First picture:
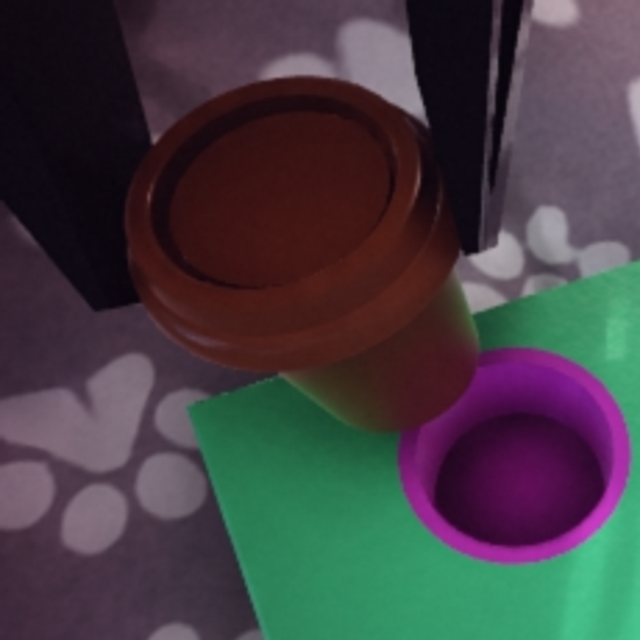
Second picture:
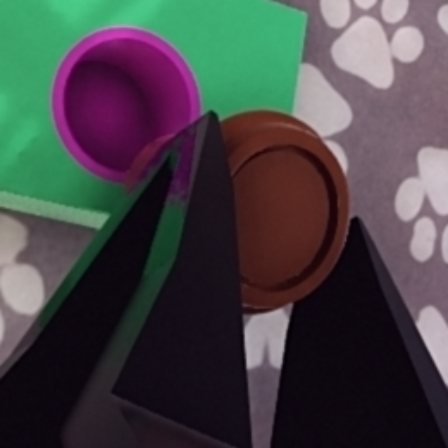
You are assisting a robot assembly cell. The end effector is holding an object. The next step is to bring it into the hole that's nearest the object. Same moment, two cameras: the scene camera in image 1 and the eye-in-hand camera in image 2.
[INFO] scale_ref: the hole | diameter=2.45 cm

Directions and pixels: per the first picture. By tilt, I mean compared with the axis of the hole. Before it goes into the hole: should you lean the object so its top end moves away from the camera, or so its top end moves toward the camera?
toward

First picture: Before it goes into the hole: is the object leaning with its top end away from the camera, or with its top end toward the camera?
away

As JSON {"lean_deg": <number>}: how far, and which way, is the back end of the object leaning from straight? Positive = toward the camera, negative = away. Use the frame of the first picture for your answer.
{"lean_deg": -9}

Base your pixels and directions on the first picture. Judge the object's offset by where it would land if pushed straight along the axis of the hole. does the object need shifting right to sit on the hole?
yes

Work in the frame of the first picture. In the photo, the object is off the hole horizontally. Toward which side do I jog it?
The right side

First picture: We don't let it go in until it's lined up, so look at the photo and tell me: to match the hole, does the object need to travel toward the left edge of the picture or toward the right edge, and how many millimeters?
Toward the right edge, 10.7 mm

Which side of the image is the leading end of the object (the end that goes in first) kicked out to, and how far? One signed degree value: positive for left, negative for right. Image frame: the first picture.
-9°

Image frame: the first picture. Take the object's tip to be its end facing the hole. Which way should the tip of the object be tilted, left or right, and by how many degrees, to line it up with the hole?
Left, 9 degrees

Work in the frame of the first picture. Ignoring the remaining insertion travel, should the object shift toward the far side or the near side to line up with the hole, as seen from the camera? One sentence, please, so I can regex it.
It should shift toward the near side.

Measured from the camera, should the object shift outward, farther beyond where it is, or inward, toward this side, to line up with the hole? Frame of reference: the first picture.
Inward

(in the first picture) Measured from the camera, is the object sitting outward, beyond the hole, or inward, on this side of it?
Outward
